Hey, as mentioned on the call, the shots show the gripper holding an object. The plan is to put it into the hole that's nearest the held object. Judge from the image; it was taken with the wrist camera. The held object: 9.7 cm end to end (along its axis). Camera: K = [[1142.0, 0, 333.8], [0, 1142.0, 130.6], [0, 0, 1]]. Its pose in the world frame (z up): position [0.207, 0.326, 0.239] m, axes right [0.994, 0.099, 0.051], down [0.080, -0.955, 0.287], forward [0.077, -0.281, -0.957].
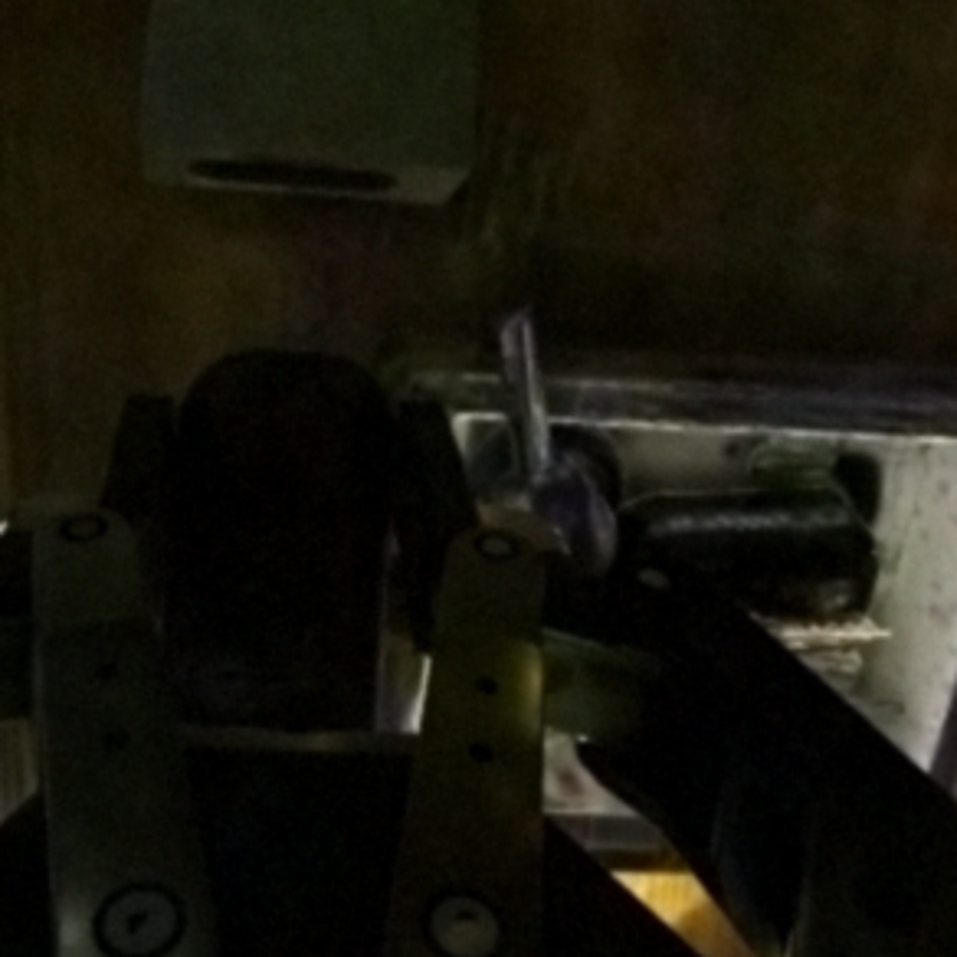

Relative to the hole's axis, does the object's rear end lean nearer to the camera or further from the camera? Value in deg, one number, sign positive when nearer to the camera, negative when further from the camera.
-12
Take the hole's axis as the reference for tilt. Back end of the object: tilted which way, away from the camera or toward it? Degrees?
Away from the camera, 12°
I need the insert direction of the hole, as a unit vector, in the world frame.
[0.00, 0.84, -0.55]
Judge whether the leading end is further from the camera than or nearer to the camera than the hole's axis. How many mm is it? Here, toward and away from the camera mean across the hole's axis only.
Hard to tell from this view: probably between 12.0 mm nearer and 2.0 mm nearer. I'd look again from closer, or from another side.
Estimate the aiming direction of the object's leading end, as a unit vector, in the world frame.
[0.00, 0.93, -0.37]
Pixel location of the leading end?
(292, 348)
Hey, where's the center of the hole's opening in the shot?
(292, 175)
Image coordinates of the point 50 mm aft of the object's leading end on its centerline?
(269, 660)
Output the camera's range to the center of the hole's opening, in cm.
20.5 cm
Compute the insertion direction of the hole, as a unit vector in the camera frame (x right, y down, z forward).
[0.05, -0.96, 0.29]
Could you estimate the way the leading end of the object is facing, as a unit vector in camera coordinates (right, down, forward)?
[0.07, -0.99, 0.09]
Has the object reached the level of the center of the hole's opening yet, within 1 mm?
No
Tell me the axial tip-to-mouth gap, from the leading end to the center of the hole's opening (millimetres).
31.2 mm
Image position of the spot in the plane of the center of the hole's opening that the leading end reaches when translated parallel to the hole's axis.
(303, 167)
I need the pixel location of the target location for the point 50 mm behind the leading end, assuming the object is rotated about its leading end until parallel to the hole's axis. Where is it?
(270, 678)
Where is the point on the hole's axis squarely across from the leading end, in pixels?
(280, 351)
